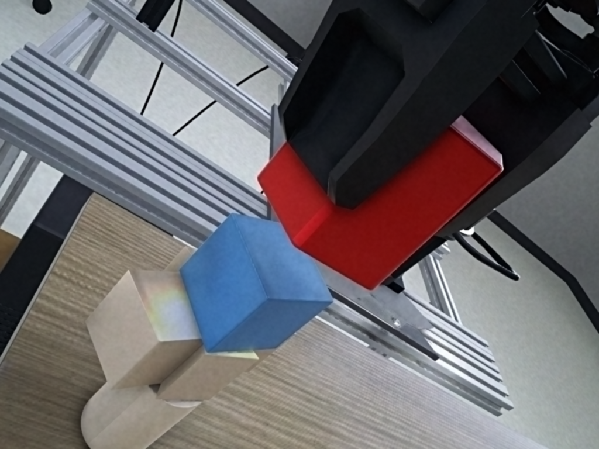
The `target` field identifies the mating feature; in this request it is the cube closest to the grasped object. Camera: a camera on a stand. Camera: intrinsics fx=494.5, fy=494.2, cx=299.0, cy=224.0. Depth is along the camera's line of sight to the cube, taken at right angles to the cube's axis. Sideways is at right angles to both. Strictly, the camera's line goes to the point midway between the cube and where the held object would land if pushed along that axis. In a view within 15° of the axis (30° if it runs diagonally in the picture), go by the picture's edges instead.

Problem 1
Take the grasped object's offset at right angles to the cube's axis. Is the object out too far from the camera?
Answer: No
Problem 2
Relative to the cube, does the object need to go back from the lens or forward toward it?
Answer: Back from the lens, 13 mm.
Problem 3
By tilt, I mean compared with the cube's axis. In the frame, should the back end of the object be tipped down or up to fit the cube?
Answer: down
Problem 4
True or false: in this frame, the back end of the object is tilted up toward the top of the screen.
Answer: True
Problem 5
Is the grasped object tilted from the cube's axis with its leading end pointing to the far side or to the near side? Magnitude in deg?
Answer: Near side, 2.0°
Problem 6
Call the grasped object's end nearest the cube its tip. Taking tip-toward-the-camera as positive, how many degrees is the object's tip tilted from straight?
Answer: 2.0 degrees
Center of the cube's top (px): (284, 257)
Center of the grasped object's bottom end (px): (325, 223)
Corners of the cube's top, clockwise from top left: (230, 210), (297, 225), (336, 301), (267, 299)
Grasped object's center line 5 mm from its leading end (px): (338, 210)
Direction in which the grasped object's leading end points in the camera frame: [-0.61, 0.67, 0.42]
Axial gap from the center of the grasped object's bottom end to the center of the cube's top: 0.024 m
